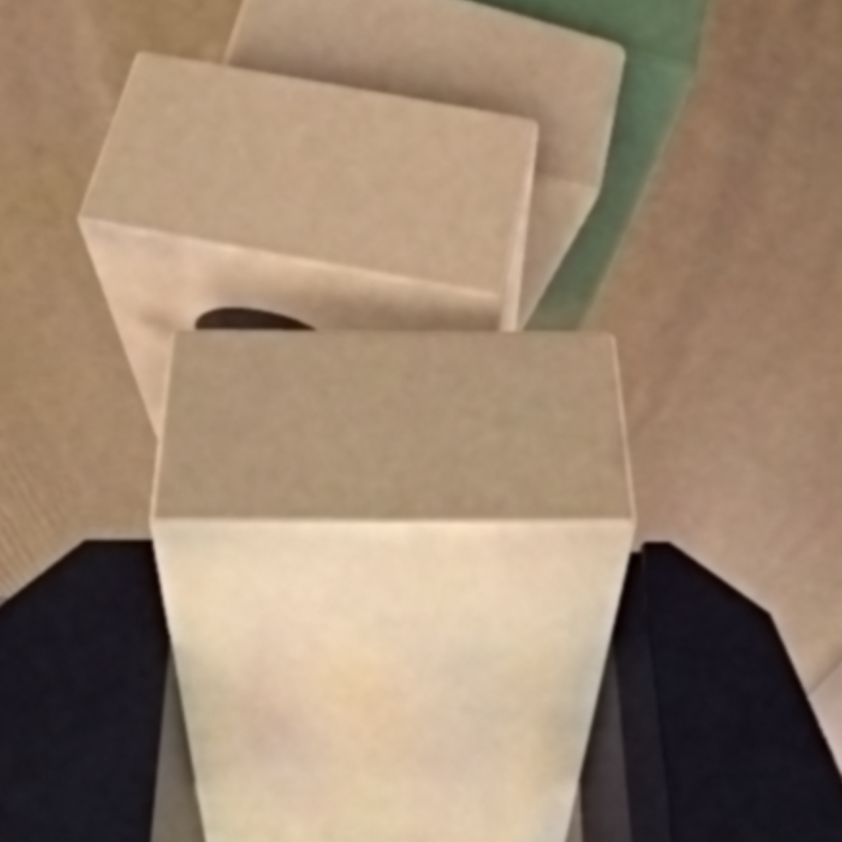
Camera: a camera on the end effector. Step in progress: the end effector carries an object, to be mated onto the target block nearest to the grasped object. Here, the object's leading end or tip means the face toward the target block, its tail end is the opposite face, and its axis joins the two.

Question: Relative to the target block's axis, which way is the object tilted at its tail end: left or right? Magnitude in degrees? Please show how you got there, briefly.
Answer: Leading end at (388, 558)
10 mm back along its center line: (388, 676)
If it were straight, that would be at (359, 684)
The difference has a component of 25.4 px right
At about 13.29 px/mm, that's 25.4 / 13.29 = 1.9 mm
Its tail end leans asin(1.9 / 10) = 11° that way, so its leading end points left
=> Right, 11°
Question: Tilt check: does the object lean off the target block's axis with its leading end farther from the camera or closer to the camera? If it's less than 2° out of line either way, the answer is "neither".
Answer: Farther
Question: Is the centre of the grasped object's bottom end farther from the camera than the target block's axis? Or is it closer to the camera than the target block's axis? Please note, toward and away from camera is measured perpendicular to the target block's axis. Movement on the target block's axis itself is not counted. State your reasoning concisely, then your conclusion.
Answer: Leading end at (388, 558), target block at (310, 430)
Gap along the axis ≈ 9.5 mm
Pushed straight on, it lands at (413, 448)
Its miss has a component of 7.1 px closer to the camera
Scale that way ≈ 4.46 px/mm
Offset = 7.1 / 4.46 = 1.6 mm
=> Closer
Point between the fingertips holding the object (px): (390, 612)
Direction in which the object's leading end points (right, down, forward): [-0.02, -0.73, 0.68]
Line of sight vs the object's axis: 59°
